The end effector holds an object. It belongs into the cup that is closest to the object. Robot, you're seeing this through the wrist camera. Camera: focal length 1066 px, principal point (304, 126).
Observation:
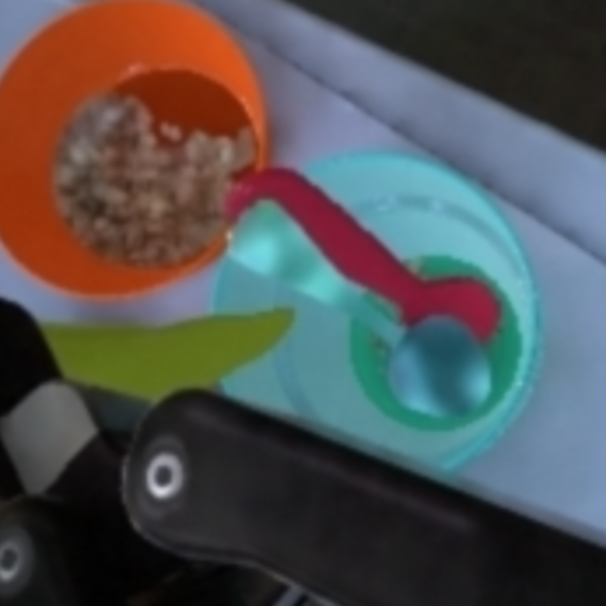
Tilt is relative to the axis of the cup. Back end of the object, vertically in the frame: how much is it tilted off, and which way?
5°, down

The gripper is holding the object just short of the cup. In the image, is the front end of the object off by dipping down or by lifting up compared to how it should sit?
up

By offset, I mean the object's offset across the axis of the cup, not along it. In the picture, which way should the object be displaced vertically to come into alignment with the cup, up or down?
Up

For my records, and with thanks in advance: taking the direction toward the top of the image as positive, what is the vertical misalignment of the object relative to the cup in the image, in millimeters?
-5.4 mm

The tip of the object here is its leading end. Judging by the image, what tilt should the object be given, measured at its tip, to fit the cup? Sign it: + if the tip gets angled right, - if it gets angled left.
-5°

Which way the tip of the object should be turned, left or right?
It should be turned to the left.

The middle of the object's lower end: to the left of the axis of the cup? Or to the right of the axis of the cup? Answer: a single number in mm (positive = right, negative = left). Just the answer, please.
-20.7

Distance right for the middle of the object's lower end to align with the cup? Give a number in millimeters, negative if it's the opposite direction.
20.7

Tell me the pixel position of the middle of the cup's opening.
(368, 314)

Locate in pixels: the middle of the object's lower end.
(283, 335)

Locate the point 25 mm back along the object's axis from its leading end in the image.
(246, 338)

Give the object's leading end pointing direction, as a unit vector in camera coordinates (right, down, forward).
[0.33, 0.15, 0.93]

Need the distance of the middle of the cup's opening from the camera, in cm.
28.0 cm

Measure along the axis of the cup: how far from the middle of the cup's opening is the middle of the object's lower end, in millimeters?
Unclear from nearly end-on: about 2 to 31 mm. A side view would settle it.
